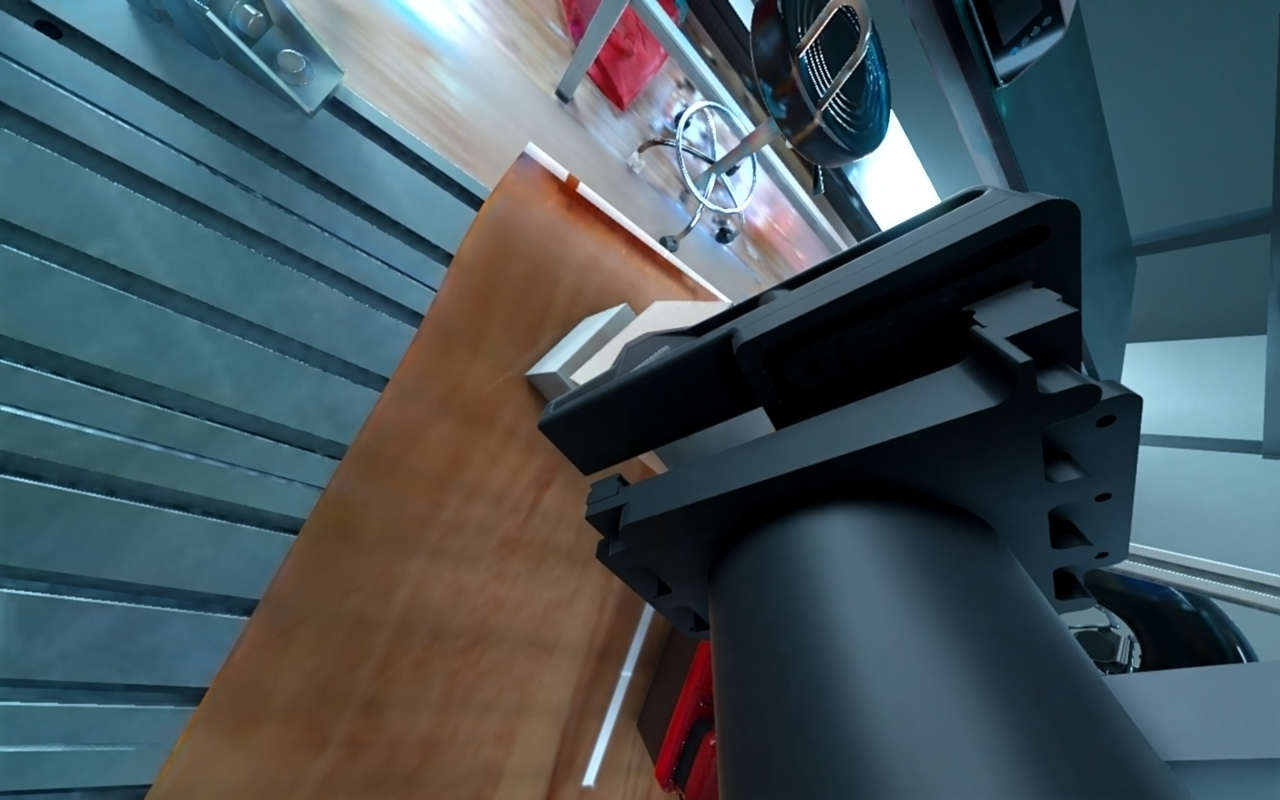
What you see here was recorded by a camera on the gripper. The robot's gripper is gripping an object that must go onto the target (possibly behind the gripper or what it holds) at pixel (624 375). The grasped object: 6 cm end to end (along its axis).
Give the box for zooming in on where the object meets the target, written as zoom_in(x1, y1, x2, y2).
zoom_in(470, 220, 790, 540)
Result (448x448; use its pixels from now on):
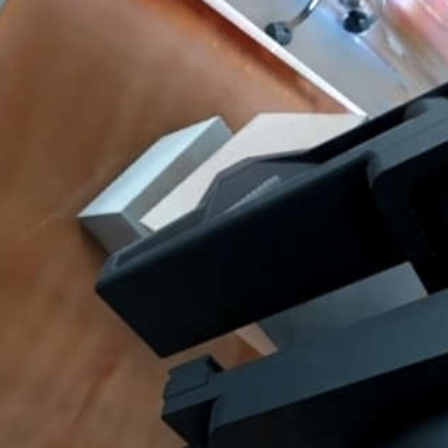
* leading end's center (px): [245, 226]
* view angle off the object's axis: 29°
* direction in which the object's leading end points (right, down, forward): [-0.44, -0.23, 0.87]
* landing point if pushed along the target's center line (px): [216, 227]

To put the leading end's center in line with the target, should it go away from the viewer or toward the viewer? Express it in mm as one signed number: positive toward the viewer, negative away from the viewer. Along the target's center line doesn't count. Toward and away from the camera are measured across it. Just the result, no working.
-0.4

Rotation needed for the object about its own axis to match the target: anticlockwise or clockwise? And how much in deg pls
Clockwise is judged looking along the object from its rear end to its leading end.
0°

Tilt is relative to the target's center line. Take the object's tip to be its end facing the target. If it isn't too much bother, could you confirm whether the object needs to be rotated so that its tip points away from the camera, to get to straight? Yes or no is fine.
No

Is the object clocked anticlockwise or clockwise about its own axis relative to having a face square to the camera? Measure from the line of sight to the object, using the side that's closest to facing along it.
clockwise

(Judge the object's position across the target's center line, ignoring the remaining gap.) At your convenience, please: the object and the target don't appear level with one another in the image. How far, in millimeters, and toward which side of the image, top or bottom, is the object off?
Toward the bottom, 3.9 mm

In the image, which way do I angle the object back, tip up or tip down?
Tip down
